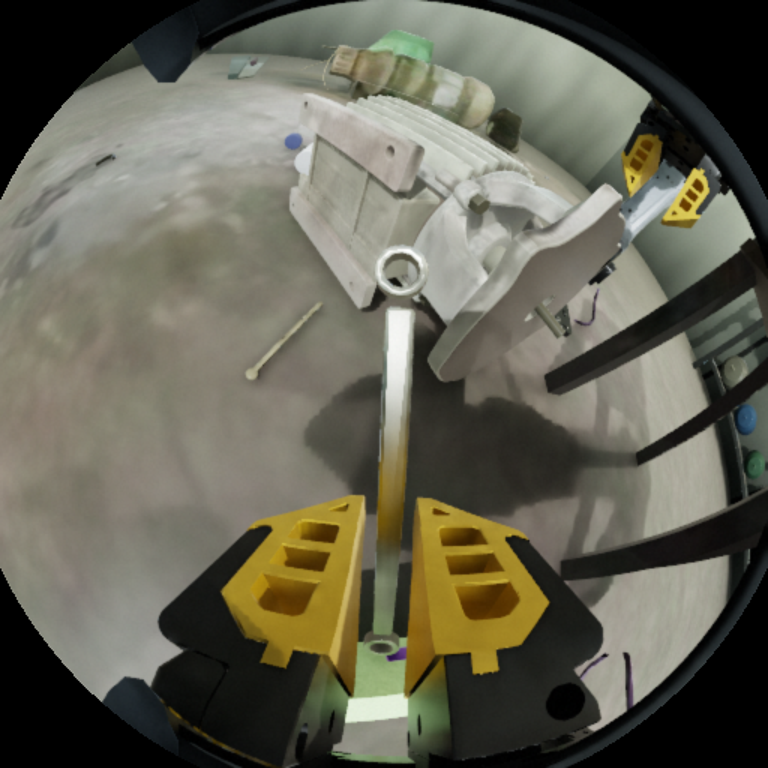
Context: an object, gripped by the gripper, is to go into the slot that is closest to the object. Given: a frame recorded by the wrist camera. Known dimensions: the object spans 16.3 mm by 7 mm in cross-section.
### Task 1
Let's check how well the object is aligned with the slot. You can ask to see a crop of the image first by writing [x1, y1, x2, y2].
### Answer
[300, 540, 450, 690]
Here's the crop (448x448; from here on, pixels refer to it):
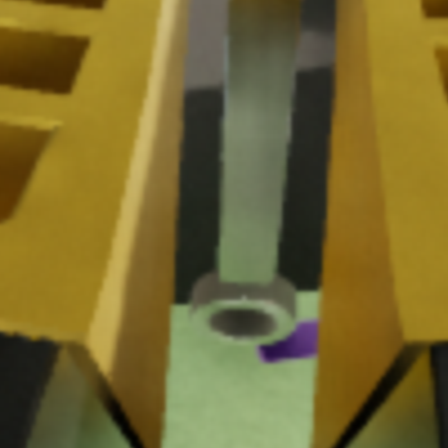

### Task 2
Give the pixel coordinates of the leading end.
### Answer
(242, 332)

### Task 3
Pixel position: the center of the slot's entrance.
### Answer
(309, 338)

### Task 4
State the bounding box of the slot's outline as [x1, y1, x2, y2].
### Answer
[255, 314, 362, 362]

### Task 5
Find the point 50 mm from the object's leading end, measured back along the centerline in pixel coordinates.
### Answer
(255, 144)

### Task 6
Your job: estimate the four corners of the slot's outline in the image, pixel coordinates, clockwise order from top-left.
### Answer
(255, 328), (351, 314), (362, 347), (263, 362)

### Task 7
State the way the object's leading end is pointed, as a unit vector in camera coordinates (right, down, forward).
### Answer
[-0.04, 0.99, 0.13]

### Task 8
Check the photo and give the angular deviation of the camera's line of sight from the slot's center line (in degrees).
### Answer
30°

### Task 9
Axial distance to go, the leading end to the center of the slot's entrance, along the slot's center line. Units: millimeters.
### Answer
11 mm

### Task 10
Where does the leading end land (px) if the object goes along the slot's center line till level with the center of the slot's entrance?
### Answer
(239, 359)

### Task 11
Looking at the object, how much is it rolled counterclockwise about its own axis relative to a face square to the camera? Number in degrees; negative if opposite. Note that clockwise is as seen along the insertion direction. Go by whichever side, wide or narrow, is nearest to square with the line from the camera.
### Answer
0

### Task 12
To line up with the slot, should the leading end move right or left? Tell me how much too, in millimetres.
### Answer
right, 11 mm

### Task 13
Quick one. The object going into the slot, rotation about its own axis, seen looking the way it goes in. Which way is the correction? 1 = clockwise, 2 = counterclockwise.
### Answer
2

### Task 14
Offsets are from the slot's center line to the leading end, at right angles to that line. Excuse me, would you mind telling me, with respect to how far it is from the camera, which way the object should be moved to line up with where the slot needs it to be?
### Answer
Farther from the camera

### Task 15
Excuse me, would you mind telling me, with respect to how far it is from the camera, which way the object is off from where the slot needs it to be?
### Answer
Too near the camera
